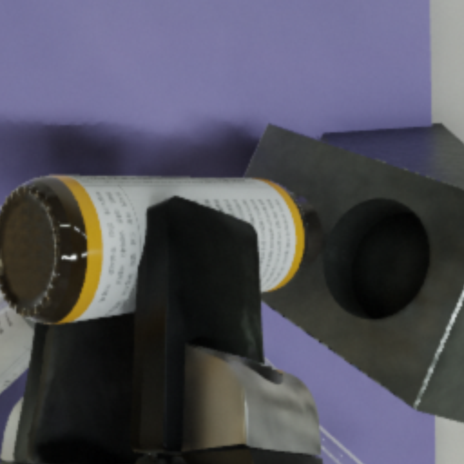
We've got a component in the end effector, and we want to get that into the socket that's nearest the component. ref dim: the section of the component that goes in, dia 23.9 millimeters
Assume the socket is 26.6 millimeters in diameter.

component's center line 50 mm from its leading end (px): (119, 243)
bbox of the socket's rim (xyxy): [323, 198, 429, 319]
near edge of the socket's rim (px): (425, 278)
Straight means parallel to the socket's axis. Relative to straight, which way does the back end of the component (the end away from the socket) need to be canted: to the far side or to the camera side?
Far side
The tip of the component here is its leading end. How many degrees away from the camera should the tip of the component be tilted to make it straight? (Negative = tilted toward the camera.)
-10°
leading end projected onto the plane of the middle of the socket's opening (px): (319, 245)
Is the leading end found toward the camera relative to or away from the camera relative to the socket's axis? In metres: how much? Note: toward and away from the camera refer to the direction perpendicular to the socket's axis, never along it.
away, 0.015 m
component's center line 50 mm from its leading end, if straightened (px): (115, 158)
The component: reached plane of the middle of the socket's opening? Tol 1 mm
no
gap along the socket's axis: 0.011 m
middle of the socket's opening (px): (373, 256)
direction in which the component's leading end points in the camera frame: [0.76, 0.10, 0.65]
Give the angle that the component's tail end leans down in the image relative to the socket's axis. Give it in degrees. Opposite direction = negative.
16
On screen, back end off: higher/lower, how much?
Lower, 16°
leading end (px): (288, 232)
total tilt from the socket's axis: 19 deg
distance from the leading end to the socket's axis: 0.015 m
